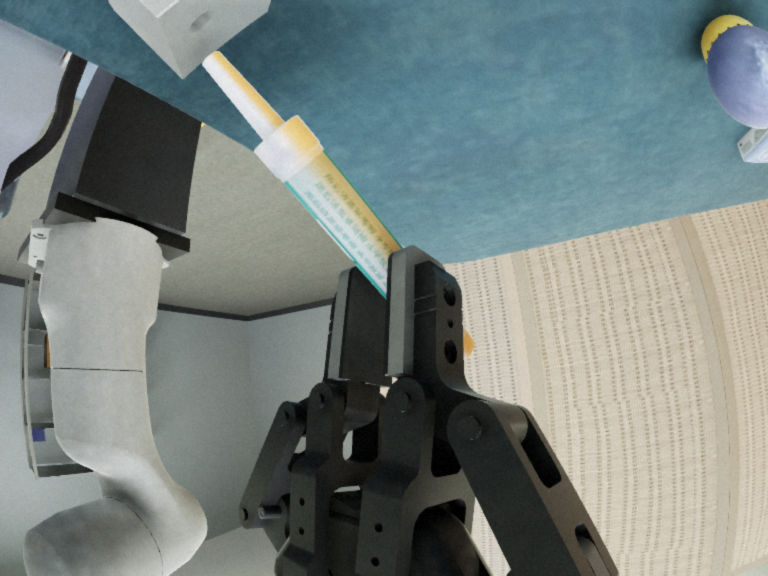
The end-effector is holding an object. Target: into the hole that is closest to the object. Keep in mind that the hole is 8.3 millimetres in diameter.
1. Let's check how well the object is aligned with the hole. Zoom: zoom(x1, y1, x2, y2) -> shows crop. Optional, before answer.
zoom(120, 0, 290, 170)
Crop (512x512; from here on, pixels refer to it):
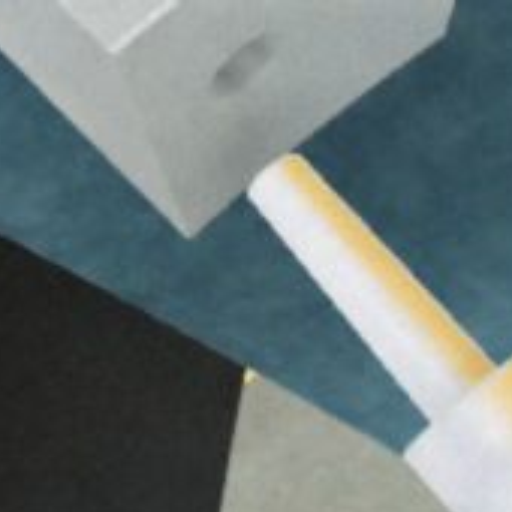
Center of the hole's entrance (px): [243, 65]
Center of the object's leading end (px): [273, 174]
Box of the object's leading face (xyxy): [247, 152, 299, 197]
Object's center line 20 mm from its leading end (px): [400, 321]
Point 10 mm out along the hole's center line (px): [310, 132]
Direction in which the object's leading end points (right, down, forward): [-0.58, -0.67, -0.46]
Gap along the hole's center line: 9.6 mm
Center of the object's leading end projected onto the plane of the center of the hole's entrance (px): [211, 113]
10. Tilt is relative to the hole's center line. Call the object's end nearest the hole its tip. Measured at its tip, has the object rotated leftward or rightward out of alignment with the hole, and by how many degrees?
Rightward, 3°
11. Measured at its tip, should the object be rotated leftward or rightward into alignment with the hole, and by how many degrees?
Leftward, 3°
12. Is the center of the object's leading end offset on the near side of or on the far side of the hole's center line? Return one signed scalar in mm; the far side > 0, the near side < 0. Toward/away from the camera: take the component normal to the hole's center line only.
3.6
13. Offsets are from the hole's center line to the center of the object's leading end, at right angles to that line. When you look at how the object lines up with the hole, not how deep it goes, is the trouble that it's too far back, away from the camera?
Yes
